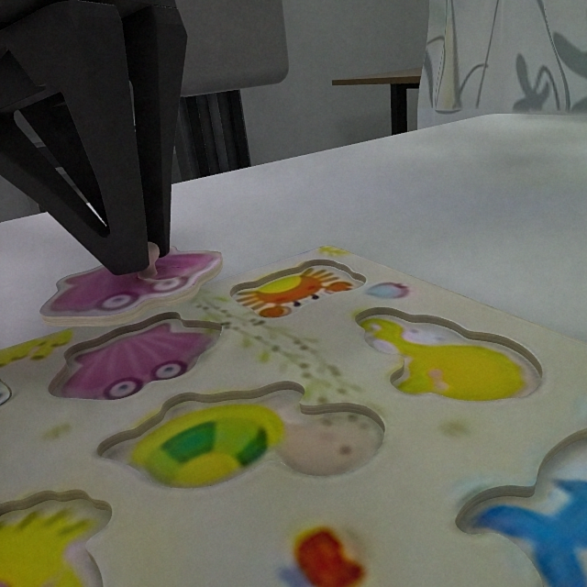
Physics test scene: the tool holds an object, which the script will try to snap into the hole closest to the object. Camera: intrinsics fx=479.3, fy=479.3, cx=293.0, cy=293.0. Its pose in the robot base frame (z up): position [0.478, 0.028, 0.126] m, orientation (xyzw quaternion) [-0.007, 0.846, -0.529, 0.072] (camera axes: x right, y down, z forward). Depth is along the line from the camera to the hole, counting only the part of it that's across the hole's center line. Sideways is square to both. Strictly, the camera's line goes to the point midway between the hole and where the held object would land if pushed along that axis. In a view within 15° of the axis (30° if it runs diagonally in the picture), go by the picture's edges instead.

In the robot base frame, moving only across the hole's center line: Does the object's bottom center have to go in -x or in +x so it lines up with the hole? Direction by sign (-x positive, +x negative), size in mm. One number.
-5.9
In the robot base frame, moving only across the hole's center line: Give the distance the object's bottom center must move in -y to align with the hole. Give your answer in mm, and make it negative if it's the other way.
-2.1
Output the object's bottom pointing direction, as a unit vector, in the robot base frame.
[0.00, 0.00, -1.00]
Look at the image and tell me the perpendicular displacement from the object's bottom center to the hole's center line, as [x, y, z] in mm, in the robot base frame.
[5.9, 2.1, 0.0]
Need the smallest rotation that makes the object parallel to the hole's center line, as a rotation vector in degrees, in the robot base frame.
[0, 0, 0]
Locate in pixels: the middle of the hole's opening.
(139, 352)
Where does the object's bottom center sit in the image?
(138, 286)
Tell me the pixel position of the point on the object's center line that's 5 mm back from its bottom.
(134, 274)
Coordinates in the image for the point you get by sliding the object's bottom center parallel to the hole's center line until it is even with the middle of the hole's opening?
(156, 349)
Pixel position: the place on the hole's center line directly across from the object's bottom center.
(120, 290)
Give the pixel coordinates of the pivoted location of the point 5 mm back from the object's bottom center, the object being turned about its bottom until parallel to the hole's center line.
(134, 274)
